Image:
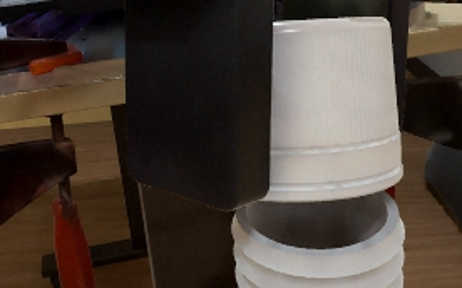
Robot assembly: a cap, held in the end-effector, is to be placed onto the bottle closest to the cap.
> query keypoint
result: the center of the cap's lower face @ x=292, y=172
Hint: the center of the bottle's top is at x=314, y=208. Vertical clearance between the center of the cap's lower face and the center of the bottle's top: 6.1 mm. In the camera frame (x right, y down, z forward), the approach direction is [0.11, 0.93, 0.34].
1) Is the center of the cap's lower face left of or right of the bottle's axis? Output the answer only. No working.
Left
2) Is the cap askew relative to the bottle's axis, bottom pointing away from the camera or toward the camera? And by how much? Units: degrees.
Toward, 14.1°
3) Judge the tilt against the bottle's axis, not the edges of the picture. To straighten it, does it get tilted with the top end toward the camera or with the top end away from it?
Top toward
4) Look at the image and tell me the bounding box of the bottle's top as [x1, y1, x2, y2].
[235, 171, 399, 256]
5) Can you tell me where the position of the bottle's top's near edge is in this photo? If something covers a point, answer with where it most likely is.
x=318, y=256
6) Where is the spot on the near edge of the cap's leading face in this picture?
x=291, y=203
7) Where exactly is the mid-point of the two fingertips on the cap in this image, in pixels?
x=273, y=163
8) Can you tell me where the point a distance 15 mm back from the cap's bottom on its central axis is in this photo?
x=288, y=77
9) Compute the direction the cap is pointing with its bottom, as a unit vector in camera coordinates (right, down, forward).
[0.05, 0.99, 0.11]
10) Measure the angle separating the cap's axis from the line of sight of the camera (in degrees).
76.1°
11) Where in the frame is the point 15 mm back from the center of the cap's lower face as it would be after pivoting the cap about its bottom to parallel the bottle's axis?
x=287, y=82
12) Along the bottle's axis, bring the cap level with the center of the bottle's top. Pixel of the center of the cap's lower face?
x=293, y=206
